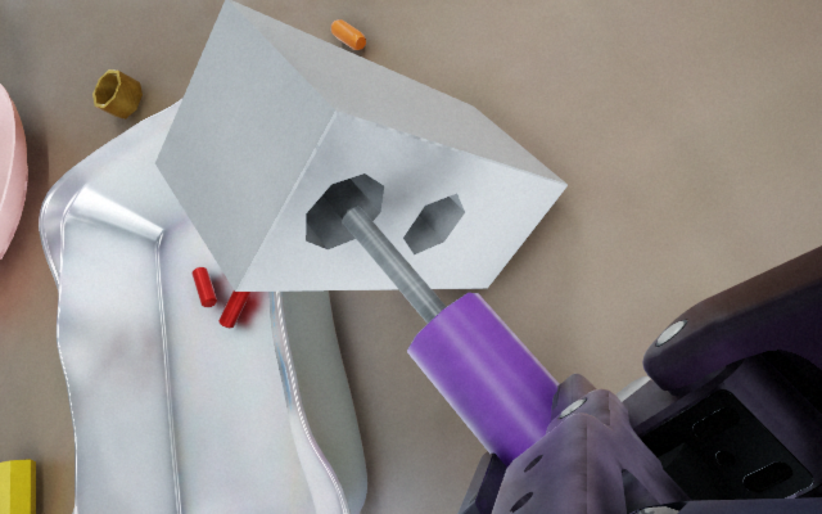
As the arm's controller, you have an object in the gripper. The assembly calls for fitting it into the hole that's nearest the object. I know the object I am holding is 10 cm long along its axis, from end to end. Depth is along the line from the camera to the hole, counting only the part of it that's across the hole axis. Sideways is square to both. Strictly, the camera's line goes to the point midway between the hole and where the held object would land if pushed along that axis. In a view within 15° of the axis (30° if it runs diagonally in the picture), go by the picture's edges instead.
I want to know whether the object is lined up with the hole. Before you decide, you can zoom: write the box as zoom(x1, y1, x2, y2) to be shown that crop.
zoom(250, 140, 610, 500)
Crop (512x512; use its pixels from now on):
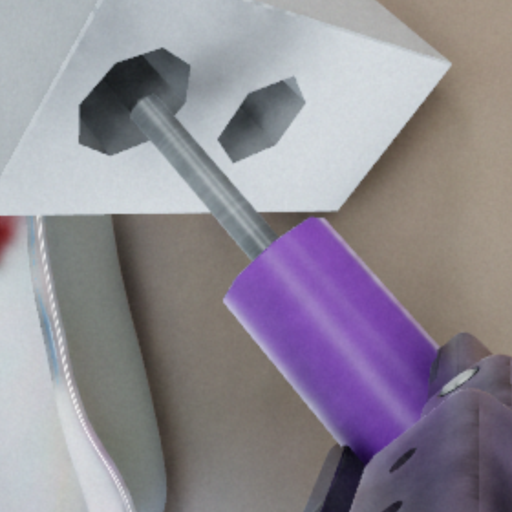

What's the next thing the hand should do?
Swing the object's tail end 12° nearer to the camera, pivoting on its leading end. Then push it straight in.

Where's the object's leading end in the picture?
(141, 103)

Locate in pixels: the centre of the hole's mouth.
(135, 104)

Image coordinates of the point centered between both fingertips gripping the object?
(440, 441)

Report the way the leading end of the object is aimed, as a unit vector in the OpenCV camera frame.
[-0.63, -0.72, 0.29]

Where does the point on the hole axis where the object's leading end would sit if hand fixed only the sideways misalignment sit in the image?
(138, 108)

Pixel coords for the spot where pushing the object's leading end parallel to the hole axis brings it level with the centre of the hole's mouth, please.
(138, 99)

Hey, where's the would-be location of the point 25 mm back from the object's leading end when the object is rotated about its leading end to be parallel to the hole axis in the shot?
(223, 199)
